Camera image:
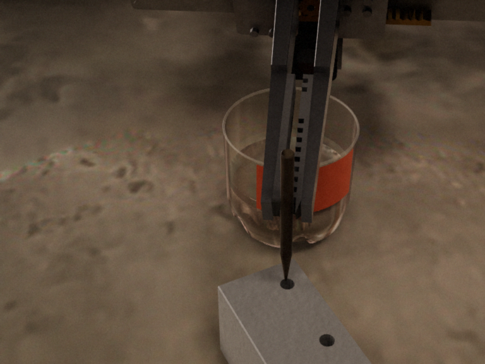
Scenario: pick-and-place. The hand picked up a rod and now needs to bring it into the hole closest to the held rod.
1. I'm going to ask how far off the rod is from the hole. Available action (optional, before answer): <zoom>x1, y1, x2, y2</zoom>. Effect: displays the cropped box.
<zoom>240, 210, 340, 310</zoom>
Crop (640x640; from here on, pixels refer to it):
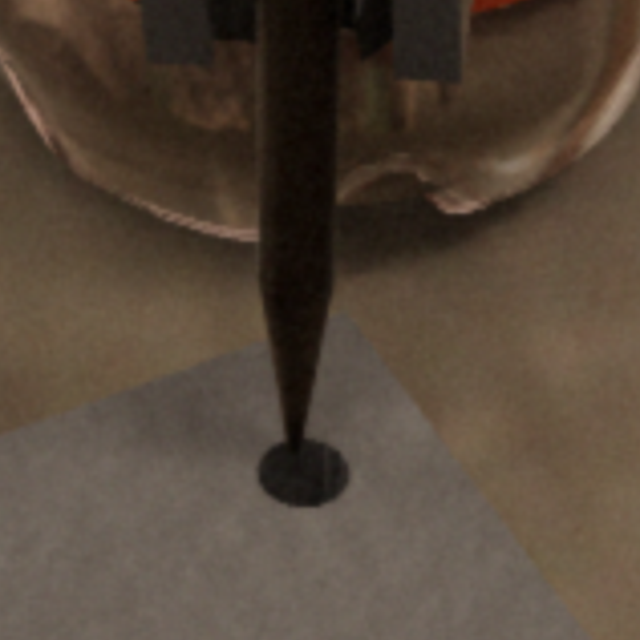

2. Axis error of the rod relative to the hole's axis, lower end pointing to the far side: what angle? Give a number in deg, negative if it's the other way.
+5

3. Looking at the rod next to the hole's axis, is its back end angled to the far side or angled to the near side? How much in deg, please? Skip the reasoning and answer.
Near side, 5°

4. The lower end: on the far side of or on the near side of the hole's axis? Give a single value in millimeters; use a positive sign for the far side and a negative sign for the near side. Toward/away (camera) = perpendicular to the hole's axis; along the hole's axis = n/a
+1.6

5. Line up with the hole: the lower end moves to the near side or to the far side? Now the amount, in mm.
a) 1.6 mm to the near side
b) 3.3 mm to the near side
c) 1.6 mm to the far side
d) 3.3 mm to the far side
a

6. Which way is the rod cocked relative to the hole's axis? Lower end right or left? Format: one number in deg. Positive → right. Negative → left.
+1
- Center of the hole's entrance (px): (303, 472)
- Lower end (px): (294, 448)
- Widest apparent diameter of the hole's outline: 92 px
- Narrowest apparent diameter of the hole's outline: 68 px
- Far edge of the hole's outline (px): (304, 438)
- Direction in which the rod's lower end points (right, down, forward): [0.03, 0.70, 0.71]

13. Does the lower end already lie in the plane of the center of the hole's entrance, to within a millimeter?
Yes
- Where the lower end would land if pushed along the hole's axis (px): (294, 451)
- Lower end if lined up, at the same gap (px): (303, 469)
